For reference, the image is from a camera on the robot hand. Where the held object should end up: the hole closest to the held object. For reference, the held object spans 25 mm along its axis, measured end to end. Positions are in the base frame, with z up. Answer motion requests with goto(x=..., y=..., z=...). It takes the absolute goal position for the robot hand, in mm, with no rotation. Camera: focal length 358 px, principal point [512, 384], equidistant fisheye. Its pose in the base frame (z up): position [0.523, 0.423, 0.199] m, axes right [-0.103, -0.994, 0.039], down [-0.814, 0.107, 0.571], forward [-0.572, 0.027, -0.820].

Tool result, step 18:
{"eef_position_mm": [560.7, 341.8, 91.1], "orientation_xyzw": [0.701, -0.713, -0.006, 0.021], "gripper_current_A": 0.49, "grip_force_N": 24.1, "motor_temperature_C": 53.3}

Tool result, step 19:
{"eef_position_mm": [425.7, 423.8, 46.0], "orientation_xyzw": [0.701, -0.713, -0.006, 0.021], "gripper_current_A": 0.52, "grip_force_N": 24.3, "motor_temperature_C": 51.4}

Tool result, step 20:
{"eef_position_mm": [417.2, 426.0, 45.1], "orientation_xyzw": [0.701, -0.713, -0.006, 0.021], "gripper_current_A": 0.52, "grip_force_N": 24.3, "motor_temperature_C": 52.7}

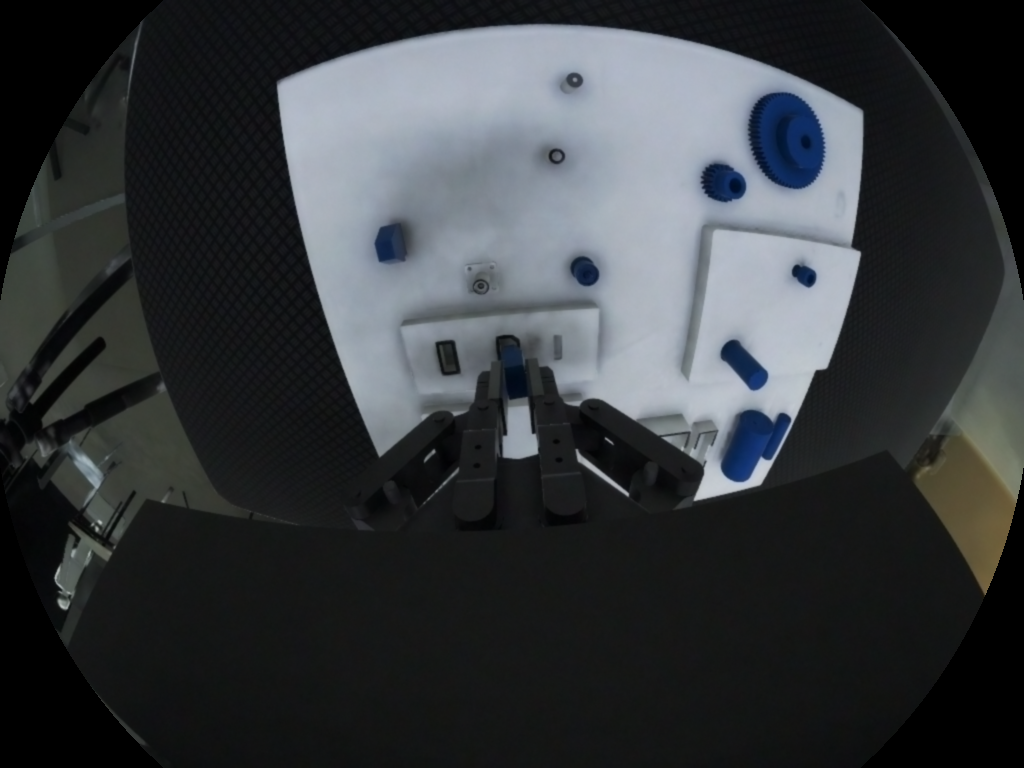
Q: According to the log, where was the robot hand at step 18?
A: [560.7, 341.8, 91.1]
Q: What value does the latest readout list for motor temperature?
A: 52.7 C
